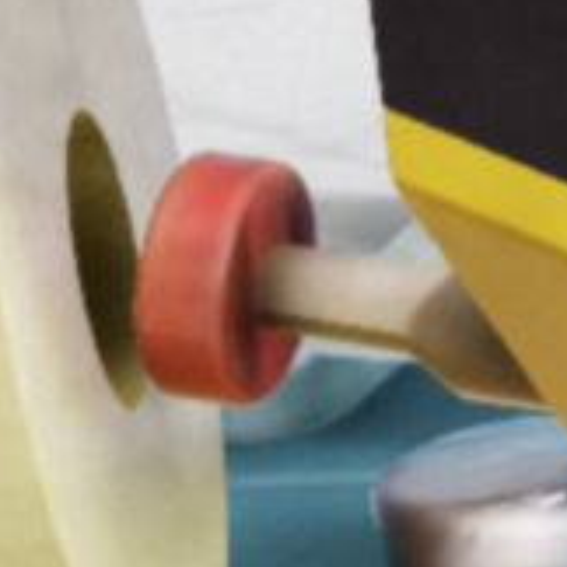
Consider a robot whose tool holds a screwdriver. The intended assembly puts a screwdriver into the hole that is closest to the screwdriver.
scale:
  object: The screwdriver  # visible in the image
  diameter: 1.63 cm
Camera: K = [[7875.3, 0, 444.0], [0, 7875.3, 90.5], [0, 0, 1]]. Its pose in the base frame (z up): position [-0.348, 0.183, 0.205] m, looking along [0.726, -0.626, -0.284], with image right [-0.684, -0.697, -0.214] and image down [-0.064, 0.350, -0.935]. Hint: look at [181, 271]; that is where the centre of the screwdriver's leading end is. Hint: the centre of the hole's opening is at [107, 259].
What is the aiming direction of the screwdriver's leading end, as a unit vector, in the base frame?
[0.90, 0.37, 0.23]
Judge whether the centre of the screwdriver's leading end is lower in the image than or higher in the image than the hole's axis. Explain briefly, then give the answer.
Leading end at [181, 271], hole at [107, 259]
Gap along the axis ≈ 5.1 mm
Pushed straight in, it lands at [106, 284]
Its miss has a component of 24.2 px down in the image
Scale that way ≈ 15.18 px/mm
Offset = 24.2 / 15.18 = 1.6 mm
Final answer: Lower
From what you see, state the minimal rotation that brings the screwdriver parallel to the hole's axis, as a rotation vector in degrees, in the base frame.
[-9, 10, 17]
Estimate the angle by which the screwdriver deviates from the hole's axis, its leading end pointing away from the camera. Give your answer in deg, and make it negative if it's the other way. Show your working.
If it were straight, the screwdriver would be seen about 79° from end-on
It's seen about 67° from end-on
Its tail end leans 79 - 67 = 12° closer to the camera, so its leading end points farther from the camera
Final answer: 12
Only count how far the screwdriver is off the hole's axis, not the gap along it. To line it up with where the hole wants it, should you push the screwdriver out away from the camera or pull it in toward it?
Push out
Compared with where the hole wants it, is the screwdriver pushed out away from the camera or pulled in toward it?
Pulled in
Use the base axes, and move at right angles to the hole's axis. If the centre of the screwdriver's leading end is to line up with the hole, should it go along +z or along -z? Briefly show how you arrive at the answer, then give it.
Move down in the image ≈ -1.6 mm, along [-0.19, 0.23, -0.95]
Move farther from the camera ≈ 1.7 mm, along [0.61, -0.73, -0.30]
z: -1.6 × -0.95 + 1.7 × -0.3 = 1.0 mm
Final answer: +z
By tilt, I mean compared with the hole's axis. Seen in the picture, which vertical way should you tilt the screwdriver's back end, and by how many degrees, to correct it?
Up, 18°
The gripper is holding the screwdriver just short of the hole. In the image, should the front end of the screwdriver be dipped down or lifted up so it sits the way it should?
down
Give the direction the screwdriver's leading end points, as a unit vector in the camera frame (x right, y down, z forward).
[-0.92, -0.14, 0.36]
